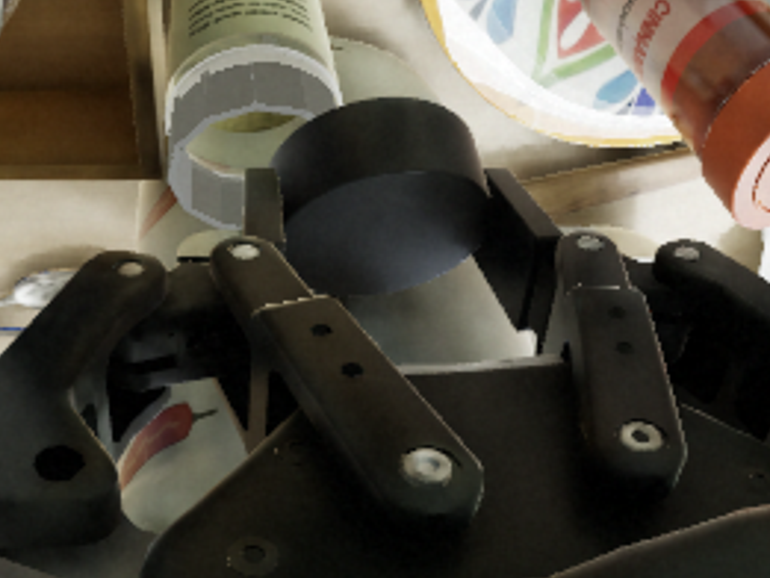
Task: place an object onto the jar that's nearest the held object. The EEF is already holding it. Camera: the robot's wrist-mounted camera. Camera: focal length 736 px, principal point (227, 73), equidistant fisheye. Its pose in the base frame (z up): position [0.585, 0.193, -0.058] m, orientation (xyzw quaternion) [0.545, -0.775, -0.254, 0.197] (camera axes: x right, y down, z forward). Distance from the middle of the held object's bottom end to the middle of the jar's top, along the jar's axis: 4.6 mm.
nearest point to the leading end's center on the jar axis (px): (261, 189)
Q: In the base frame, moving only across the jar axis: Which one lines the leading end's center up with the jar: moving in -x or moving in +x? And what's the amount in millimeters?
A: +x, 3.8 mm
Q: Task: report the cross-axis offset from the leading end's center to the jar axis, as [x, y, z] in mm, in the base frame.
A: [3.8, 25.8, 0.0]
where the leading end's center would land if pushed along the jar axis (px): (368, 157)
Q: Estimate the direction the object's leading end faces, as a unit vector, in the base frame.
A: [0.09, -0.04, -1.00]
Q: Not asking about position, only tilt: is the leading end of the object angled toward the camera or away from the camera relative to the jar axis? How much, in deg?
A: toward, 6°
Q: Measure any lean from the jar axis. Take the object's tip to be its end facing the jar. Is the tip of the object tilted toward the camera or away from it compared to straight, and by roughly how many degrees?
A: Toward the camera, 6°
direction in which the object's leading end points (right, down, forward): [-0.02, -0.68, 0.73]
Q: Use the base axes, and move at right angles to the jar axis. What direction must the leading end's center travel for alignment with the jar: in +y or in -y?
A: +y
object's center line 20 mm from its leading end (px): (385, 242)
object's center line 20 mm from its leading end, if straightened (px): (387, 236)
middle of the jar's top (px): (260, 175)
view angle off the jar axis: 46°
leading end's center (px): (371, 171)
